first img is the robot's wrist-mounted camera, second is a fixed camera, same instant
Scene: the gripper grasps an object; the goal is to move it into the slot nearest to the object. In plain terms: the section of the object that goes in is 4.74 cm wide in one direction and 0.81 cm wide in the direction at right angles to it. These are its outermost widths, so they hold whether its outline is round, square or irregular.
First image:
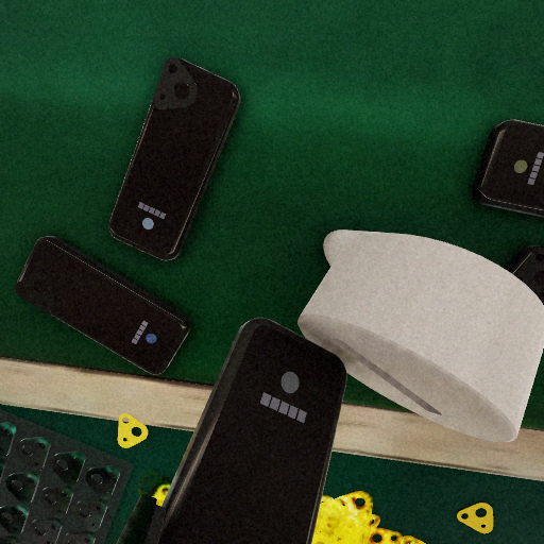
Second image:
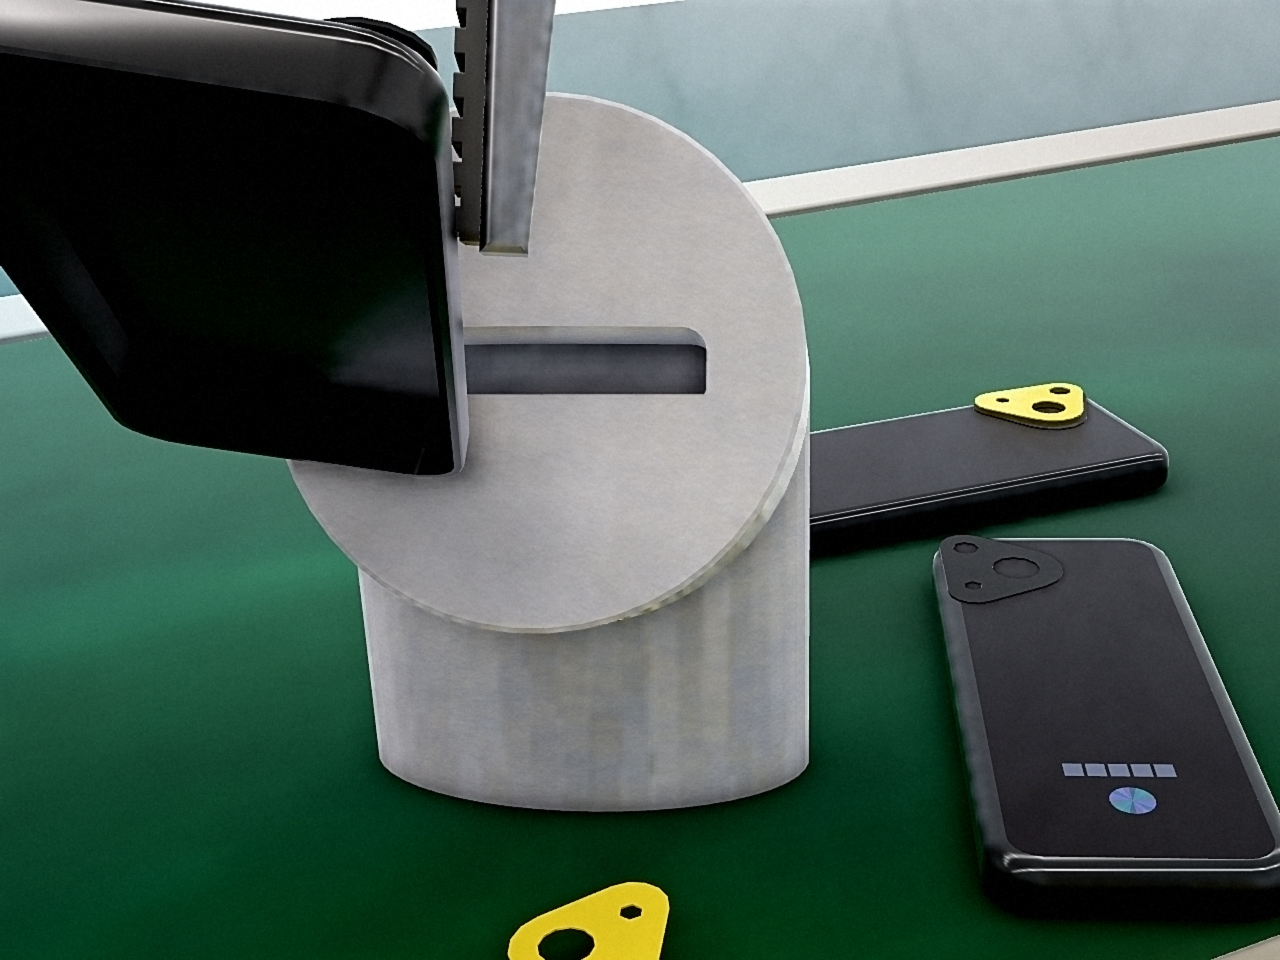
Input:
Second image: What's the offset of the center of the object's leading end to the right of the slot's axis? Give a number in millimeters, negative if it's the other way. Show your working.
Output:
Leading end at (300, 435), slot at (532, 360)
Gap along the axis ≈ 4.7 mm
Pushed straight in, it lands at (309, 437)
Its miss has a component of 222.5 px left
Scale that way ≈ 6.93 px/mm
Offset = 222.5 / 6.93 = 32.1 mm
=> -32.1
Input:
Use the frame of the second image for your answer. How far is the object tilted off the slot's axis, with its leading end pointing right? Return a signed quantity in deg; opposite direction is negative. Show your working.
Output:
Leading end at (300, 435)
50 mm back along its center line: (252, 312)
If it were straight, that would be at (165, 402)
The difference has a component of 79.1 px right
At about 8.64 px/mm, that's 79.1 / 8.64 = 9.2 mm
Its rear end leans asin(9.2 / 50) = 11° that way, so its leading end points left
=> -11
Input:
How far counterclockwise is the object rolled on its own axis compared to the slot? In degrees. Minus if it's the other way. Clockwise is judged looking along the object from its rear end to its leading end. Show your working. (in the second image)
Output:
Across its leading end, its midline runs from (158, 415) to (440, 455)
Matched to the slot, that would run from (156, 430) to (442, 440)
So it's rolled about 6° clockwise
=> -6
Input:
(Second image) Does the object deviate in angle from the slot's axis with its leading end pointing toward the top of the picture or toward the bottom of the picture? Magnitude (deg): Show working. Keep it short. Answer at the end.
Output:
Leading end at (300, 435)
50 mm back along its center line: (252, 312)
If it were straight, that would be at (165, 402)
The difference has a component of 90.3 px toward the top of the picture
At about 8.88 px/mm, that's 90.3 / 8.88 = 10.2 mm
Its rear end leans asin(10.2 / 50) = 12° that way, so its leading end points toward the bottom of the picture
=> 12° down
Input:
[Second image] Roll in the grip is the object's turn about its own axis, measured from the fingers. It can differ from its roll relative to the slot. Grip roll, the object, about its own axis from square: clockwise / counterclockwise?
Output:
clockwise
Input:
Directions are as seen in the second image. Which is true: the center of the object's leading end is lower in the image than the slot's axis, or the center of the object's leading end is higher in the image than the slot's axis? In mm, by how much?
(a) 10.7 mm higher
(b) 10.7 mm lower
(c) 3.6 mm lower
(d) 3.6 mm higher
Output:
b
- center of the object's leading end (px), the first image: (300, 337)
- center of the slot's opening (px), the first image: (385, 376)
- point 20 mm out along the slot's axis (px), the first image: (360, 427)
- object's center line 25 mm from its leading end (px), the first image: (280, 401)
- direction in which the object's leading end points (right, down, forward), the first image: [0.34, -0.80, 0.49]
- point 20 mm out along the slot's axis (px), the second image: (506, 342)
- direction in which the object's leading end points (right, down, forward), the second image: [-0.08, 0.25, 0.96]
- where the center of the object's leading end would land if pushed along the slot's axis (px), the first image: (306, 327)
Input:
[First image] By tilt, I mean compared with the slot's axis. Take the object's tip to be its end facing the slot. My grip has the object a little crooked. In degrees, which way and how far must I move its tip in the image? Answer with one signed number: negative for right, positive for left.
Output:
-14°
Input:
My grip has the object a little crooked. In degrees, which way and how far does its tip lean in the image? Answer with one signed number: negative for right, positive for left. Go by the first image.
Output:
14°
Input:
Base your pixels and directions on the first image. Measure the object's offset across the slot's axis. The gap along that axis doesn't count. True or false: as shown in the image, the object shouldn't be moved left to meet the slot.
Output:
True
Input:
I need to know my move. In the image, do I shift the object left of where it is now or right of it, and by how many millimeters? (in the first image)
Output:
Right of it, 33.8 mm
